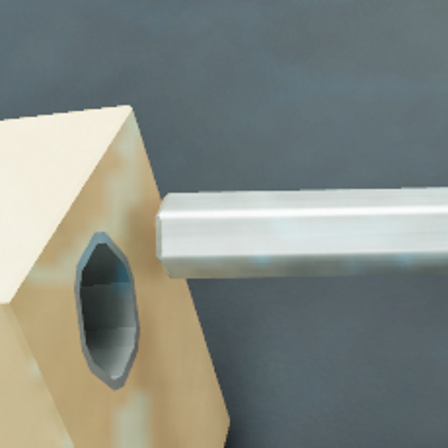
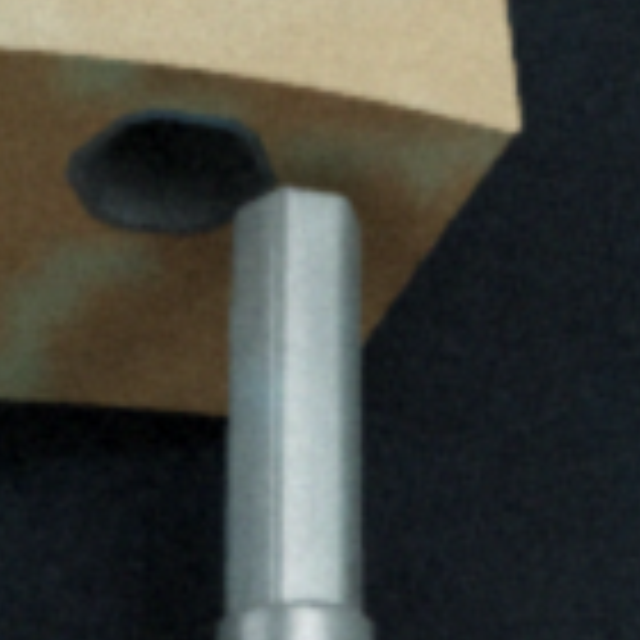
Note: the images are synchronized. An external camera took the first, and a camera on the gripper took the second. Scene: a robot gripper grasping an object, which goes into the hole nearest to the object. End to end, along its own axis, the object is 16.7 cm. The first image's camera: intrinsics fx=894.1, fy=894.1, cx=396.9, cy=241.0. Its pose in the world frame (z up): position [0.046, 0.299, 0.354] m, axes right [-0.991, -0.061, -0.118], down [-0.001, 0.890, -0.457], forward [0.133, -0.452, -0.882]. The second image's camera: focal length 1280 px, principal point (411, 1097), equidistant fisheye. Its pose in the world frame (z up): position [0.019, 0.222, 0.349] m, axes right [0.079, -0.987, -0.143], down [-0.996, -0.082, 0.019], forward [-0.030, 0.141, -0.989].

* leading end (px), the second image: (297, 213)
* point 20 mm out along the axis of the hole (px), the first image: (278, 293)
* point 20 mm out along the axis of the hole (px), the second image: (162, 357)
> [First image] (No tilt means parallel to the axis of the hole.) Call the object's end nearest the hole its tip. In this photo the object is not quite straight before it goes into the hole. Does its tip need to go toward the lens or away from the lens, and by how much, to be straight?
Away from the lens, 4.4°
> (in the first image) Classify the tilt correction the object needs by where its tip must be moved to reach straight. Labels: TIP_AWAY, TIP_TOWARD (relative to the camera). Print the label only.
TIP_AWAY
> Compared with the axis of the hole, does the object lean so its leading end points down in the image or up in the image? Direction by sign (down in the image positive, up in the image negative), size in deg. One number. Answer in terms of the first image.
-4.9
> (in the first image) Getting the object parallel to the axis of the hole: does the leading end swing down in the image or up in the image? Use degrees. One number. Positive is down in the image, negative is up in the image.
4.9
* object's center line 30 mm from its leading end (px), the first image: (407, 231)
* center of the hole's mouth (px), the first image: (109, 310)
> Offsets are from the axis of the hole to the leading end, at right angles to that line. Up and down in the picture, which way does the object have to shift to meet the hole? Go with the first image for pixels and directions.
Down
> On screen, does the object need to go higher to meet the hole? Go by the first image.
No
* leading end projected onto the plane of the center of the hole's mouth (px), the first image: (125, 240)
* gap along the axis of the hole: 5.0 mm
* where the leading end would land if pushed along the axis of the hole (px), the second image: (297, 171)
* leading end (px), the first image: (164, 236)
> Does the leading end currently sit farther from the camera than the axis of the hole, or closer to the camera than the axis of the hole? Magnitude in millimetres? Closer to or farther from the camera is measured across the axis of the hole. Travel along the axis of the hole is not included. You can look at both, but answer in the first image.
farther, 7.1 mm
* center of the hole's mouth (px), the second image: (170, 176)
